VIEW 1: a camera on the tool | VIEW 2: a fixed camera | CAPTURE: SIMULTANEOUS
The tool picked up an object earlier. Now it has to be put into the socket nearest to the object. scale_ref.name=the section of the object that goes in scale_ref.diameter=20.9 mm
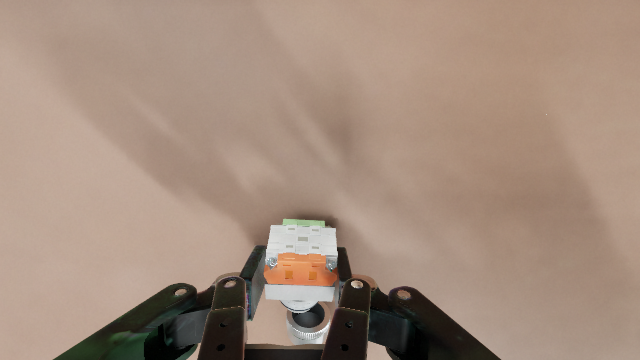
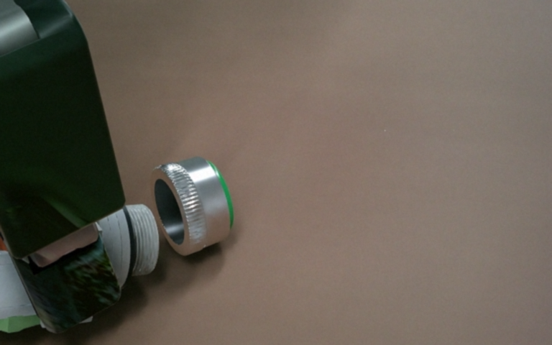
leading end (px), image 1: (299, 297)
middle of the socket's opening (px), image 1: (308, 313)
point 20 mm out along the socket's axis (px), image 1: (309, 289)
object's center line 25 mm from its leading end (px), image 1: (300, 273)
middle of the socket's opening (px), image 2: (169, 211)
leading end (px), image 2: (144, 239)
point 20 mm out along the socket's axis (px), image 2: (108, 232)
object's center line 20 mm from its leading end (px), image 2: (80, 245)
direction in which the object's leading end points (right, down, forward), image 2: [0.86, -0.05, 0.51]
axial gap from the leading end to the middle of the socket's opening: 11.2 mm
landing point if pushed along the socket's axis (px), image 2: (178, 227)
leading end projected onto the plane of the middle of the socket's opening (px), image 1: (298, 310)

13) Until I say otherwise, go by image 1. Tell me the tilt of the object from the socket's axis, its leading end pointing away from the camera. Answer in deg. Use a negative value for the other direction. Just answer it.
+15

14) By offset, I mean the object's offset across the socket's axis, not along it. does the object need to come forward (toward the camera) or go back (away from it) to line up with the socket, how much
forward, 2.1 mm

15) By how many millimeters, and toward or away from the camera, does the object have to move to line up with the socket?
2.1 mm toward the camera.

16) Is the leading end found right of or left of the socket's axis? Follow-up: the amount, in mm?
6.5 mm left

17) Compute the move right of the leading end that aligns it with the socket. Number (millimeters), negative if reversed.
+6.5

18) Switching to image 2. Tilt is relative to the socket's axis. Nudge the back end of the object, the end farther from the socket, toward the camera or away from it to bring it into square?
Away from it

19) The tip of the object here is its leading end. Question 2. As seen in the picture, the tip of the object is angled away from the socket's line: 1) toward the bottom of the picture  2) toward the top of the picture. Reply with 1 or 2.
1
